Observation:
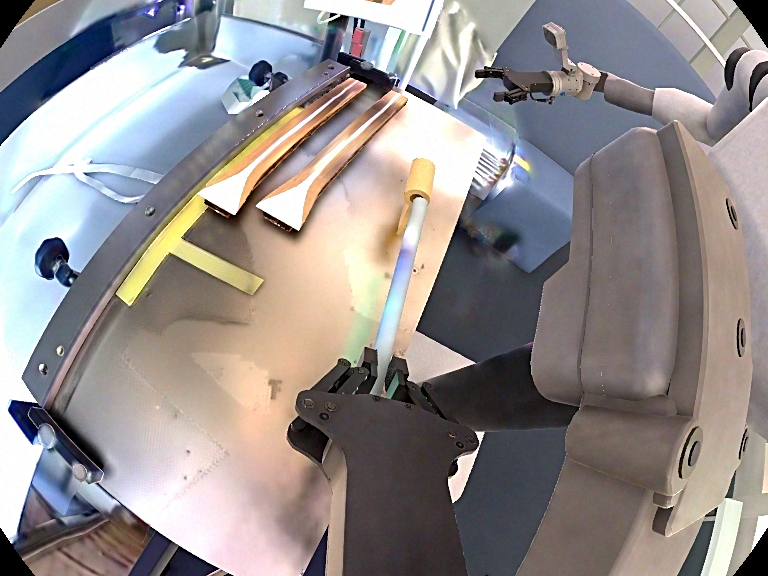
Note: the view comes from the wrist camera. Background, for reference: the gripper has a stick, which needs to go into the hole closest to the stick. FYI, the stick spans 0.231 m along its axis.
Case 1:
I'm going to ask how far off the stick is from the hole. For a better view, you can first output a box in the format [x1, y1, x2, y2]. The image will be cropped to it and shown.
[390, 160, 490, 260]
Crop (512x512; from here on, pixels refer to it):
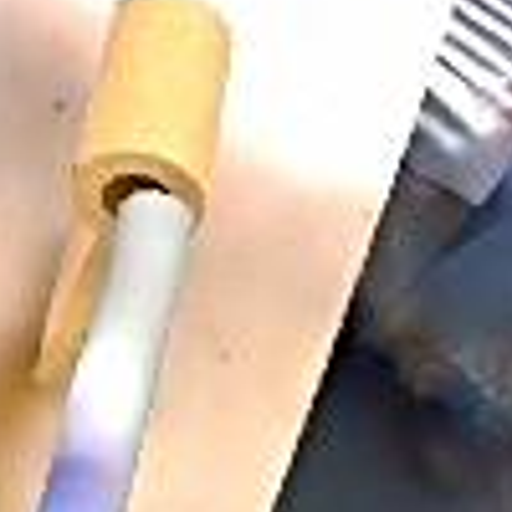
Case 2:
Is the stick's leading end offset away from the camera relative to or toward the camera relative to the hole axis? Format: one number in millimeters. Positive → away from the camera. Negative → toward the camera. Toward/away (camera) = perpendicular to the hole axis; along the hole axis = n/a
-9
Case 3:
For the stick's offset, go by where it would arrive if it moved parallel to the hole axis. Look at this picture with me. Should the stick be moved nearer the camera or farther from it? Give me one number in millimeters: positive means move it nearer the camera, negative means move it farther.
-9 mm
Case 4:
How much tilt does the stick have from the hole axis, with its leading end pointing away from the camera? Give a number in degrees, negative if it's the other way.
-1
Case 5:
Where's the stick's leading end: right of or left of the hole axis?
Right
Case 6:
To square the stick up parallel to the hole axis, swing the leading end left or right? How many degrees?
2 degrees left
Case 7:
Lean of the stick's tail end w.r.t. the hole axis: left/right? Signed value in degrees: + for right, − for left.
-2
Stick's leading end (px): [156, 217]
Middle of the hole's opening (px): [137, 200]
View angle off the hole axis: 45 degrees
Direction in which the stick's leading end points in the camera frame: [0.24, -0.86, 0.45]
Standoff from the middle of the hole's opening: 12 mm
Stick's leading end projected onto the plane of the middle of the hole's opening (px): [165, 170]
